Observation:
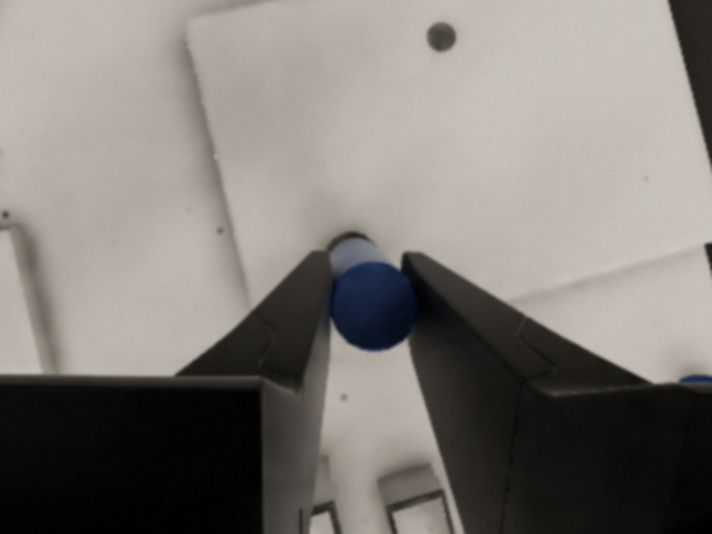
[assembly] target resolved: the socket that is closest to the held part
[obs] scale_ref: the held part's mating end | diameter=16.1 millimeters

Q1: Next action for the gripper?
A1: Swing the held part's back end 5° right and 5° down in the image, pivoting on its leading end. Then guide it straight in.
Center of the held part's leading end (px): (355, 266)
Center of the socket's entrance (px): (351, 260)
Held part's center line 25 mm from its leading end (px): (363, 281)
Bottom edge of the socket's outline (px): (351, 289)
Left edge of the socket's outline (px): (323, 260)
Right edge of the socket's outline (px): (379, 259)
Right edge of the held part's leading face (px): (384, 266)
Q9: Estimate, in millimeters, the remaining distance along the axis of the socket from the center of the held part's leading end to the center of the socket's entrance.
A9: Unclear from nearly end-on: roughly 0 to 13 mm. A look from the side would help.
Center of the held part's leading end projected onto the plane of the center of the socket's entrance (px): (351, 260)
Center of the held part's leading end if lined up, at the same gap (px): (355, 266)
